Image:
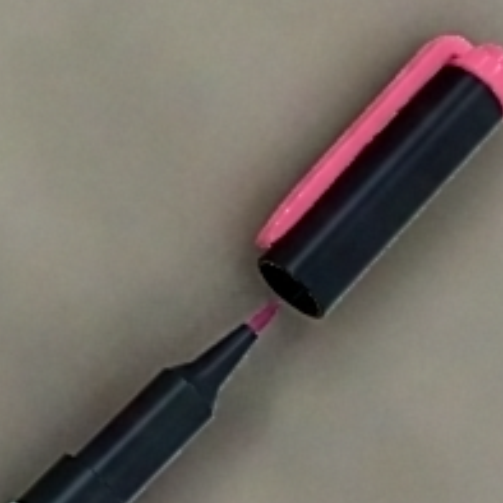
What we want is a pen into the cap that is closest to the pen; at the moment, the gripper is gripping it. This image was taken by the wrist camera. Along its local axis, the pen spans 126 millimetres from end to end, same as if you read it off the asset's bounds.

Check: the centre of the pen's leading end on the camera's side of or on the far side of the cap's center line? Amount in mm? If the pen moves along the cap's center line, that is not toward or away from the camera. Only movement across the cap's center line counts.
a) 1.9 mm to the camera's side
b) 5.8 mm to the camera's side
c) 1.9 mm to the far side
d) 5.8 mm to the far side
a

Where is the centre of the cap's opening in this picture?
(289,289)

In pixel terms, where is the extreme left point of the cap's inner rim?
(262,264)

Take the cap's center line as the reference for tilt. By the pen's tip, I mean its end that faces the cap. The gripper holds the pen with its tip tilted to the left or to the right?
The tip is tilted to the right.

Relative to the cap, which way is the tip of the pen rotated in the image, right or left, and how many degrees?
Right, 2 degrees

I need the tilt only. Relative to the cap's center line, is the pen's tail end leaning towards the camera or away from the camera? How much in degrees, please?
3° towards

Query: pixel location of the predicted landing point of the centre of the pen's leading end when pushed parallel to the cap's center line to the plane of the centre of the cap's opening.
(293,286)

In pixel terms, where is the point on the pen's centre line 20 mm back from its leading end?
(162,418)

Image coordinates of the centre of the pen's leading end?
(278,302)

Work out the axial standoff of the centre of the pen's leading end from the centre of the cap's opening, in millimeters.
2.6

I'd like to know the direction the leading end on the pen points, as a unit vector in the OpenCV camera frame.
[0.71, -0.69, 0.14]
